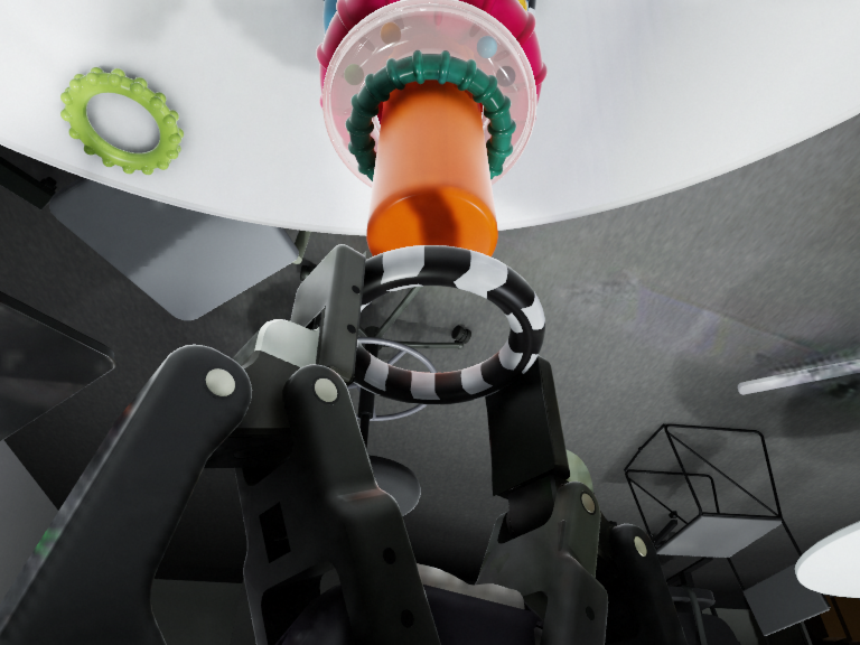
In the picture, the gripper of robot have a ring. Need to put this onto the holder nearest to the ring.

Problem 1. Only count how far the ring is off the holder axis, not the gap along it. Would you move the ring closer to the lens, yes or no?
Yes
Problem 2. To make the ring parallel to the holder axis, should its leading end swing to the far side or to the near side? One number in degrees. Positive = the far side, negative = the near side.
-0.3
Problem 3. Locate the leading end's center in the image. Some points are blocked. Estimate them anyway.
(431, 319)
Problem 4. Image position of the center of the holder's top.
(432, 244)
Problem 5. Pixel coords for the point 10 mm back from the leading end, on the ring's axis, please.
(431, 347)
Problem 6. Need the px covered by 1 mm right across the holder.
3.3
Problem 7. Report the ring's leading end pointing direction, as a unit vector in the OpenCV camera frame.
[0.01, -0.76, 0.65]
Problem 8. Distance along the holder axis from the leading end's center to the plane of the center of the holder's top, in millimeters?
28.2 mm
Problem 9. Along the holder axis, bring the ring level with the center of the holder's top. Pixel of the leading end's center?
(431, 249)
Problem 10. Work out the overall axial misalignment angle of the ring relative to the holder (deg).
0.7
